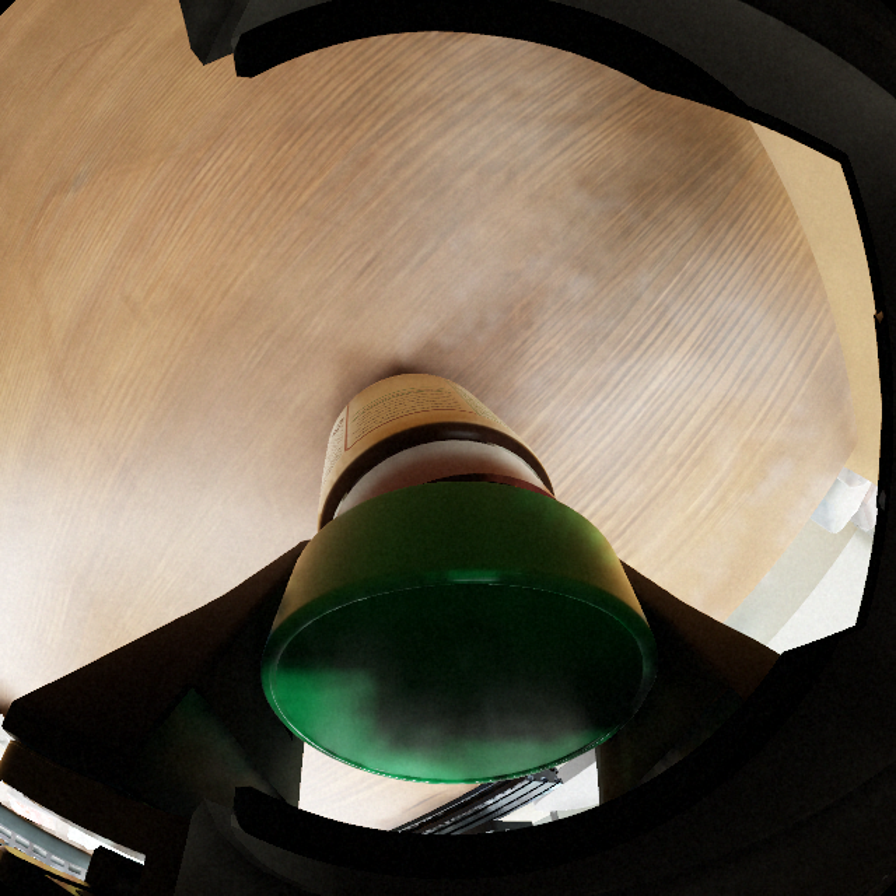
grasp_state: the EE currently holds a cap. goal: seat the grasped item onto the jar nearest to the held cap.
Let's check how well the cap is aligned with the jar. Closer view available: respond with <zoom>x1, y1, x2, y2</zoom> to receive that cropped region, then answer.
<zoom>150, 366, 680, 896</zoom>
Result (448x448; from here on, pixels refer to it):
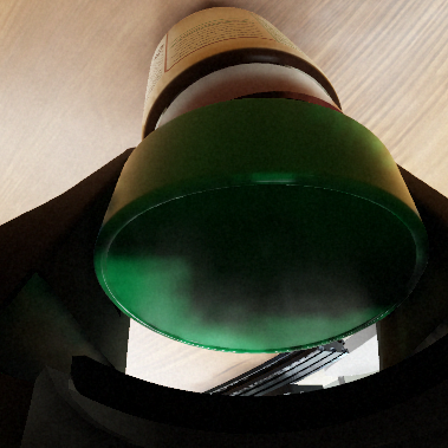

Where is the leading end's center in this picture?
[260, 222]

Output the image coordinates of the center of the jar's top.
[263, 189]

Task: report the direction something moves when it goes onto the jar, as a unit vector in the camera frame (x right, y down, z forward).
[-0.21, -0.37, 0.90]

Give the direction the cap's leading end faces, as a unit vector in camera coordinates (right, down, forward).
[-0.01, -0.41, 0.91]

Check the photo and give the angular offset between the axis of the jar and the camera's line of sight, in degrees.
43°

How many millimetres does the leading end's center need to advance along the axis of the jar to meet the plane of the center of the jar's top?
14.2 mm

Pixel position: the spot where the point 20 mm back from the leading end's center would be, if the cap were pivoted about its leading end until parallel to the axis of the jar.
[283, 291]

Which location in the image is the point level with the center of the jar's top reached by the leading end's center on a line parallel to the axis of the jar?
[247, 185]

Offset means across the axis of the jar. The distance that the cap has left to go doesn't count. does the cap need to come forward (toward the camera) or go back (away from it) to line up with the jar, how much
back, 3.5 mm

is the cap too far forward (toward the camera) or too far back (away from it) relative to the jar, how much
too far forward, 3.5 mm

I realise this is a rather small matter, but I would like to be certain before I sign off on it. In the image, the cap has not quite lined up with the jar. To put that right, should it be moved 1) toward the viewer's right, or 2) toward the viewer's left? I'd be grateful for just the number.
1

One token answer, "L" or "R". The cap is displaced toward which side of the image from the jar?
L

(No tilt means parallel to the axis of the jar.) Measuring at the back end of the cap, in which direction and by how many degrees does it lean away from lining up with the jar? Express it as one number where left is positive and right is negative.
+12°

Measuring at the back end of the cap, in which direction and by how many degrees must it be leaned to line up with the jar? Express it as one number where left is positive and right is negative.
-12°
